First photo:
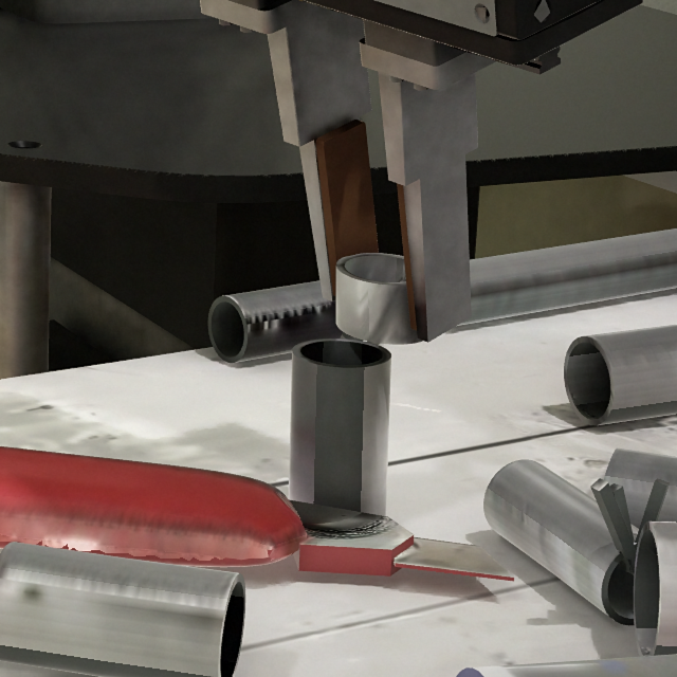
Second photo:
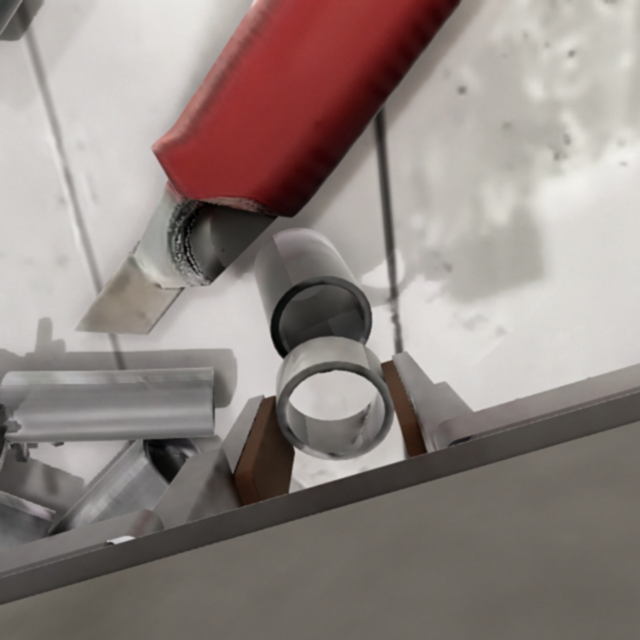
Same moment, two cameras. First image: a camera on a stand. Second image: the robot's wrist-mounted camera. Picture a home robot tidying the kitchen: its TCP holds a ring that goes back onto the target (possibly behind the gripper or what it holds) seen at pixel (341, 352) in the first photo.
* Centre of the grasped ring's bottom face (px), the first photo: (384, 328)
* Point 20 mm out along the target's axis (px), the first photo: (345, 277)
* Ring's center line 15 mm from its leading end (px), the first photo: (386, 274)
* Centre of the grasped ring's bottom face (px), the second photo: (331, 382)
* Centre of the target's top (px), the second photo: (321, 326)
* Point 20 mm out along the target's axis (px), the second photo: (333, 363)
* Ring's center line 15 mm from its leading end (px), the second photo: (335, 412)
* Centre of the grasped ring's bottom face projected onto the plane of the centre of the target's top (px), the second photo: (328, 373)
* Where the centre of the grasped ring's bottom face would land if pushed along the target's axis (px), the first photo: (382, 346)

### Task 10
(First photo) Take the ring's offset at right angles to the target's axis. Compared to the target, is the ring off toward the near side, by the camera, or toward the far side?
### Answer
Toward the far side, 8 mm.

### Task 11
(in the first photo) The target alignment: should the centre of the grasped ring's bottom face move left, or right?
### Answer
Left

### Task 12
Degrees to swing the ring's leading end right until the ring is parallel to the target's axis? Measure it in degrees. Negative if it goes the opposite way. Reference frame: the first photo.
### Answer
0

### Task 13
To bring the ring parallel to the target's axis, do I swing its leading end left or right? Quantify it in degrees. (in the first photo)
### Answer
0 deg

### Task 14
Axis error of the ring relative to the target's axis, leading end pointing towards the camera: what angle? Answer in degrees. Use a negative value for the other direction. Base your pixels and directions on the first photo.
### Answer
-5

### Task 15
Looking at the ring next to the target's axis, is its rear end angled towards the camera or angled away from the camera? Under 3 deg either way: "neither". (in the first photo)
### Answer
Towards
